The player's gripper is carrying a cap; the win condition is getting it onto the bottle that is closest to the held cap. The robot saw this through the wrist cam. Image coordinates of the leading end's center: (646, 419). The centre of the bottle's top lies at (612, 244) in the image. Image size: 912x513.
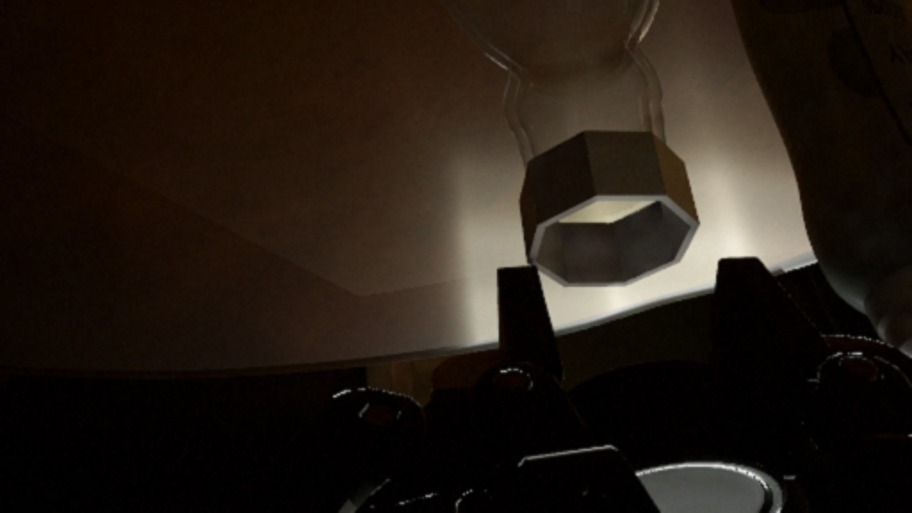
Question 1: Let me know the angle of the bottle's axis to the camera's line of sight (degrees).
57°
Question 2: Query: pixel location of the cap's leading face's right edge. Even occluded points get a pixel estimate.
(757, 399)
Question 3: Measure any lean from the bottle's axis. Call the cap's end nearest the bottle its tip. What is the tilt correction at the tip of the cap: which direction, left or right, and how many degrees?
Right, 2°
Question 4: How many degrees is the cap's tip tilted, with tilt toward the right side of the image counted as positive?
-2°
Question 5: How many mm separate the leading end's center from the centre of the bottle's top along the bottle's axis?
29.8 mm
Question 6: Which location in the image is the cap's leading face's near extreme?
(635, 359)
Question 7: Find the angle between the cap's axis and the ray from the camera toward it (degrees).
60°
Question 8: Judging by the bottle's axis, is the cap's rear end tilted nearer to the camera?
yes
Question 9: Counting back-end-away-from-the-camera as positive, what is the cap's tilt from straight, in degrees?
-8 degrees
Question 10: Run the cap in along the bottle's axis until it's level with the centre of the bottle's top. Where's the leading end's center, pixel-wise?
(617, 265)
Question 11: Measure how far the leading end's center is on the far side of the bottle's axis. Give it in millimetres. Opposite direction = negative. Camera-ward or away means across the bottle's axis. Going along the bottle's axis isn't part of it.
7.3
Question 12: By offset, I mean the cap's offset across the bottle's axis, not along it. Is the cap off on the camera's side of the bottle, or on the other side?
the other side
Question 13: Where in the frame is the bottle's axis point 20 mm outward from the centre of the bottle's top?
(631, 346)
